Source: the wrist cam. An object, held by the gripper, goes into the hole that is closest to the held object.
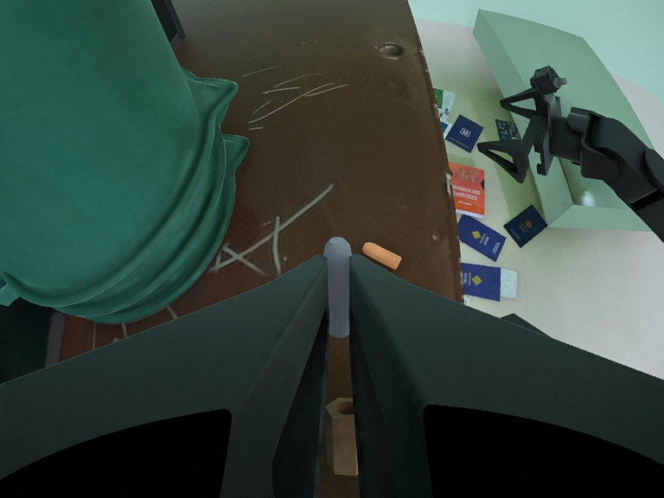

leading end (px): (339, 330)
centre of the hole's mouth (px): (346, 408)
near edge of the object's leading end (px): (340, 339)
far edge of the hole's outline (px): (346, 401)
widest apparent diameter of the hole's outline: 25 px
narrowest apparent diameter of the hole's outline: 13 px
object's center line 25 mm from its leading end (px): (337, 251)
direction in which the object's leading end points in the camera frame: [0.04, 0.88, 0.47]
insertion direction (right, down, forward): [0.03, 1.00, 0.08]
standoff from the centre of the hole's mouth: 26.1 mm
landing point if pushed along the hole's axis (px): (341, 408)
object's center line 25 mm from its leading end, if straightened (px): (337, 240)
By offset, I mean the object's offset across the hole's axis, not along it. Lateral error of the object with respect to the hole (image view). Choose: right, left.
Left
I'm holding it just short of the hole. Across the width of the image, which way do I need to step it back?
To the right.
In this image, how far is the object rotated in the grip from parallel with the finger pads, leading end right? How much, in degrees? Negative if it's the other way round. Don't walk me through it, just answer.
1
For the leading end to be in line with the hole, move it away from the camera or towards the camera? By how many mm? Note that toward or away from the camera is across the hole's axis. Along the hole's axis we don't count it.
away, 0.3 mm
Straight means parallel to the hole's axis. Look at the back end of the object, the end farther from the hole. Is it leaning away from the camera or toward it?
Toward it
